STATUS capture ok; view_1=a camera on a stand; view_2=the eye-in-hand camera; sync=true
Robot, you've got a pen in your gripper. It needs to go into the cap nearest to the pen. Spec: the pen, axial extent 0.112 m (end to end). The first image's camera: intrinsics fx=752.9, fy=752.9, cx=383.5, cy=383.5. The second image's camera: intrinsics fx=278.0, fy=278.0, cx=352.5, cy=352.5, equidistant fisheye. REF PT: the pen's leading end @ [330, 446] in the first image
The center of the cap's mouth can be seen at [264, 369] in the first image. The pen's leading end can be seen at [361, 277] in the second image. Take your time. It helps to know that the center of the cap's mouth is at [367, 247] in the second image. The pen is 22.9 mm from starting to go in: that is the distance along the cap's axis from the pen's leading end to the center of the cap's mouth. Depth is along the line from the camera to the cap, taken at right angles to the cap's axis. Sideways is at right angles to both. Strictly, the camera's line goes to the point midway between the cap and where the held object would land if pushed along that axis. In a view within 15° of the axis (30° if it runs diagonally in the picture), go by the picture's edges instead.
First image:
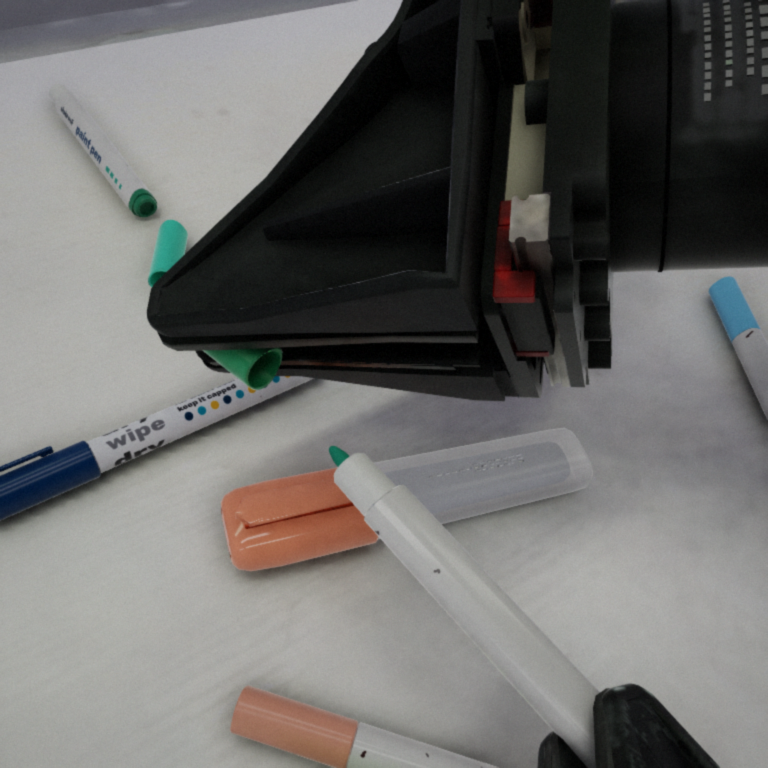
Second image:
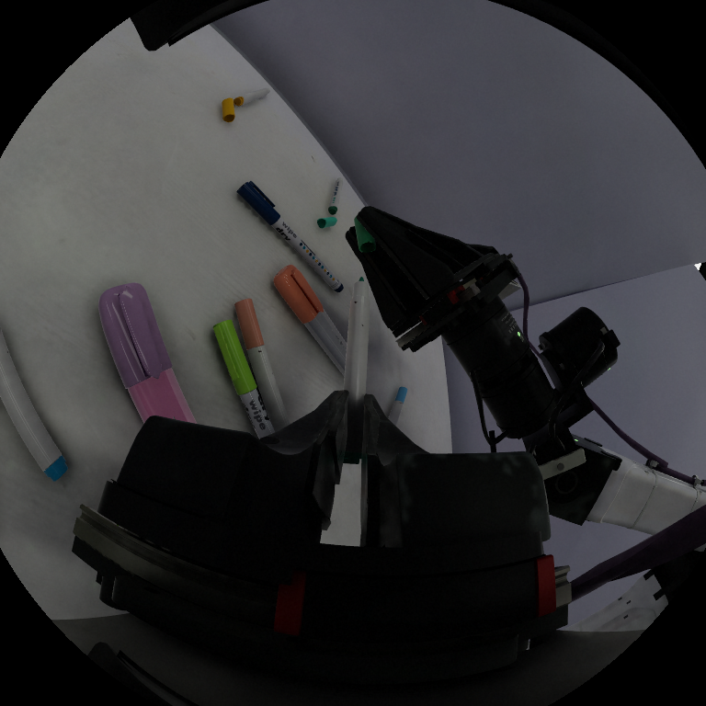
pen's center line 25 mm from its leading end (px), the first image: [403, 526]
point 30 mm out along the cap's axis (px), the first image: [357, 440]
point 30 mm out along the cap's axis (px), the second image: [374, 282]
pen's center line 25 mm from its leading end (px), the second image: [359, 310]
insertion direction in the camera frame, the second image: [-0.11, -0.92, 0.37]
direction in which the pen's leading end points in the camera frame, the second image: [0.06, -0.93, 0.37]
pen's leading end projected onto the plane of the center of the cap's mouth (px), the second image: [357, 251]
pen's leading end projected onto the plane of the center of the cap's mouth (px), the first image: [262, 393]
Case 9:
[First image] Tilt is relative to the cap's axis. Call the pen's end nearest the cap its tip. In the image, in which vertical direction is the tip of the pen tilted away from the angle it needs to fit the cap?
Up
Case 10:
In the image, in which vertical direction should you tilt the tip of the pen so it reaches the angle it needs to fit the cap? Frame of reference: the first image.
Down
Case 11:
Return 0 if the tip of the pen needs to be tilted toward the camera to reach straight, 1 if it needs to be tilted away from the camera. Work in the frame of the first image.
1
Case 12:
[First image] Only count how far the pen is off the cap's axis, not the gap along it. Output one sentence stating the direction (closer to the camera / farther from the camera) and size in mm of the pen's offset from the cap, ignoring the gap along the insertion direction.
The pen is 6.0 mm farther from the camera.
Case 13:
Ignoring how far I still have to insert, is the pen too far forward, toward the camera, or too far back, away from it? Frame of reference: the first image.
It's too far back.
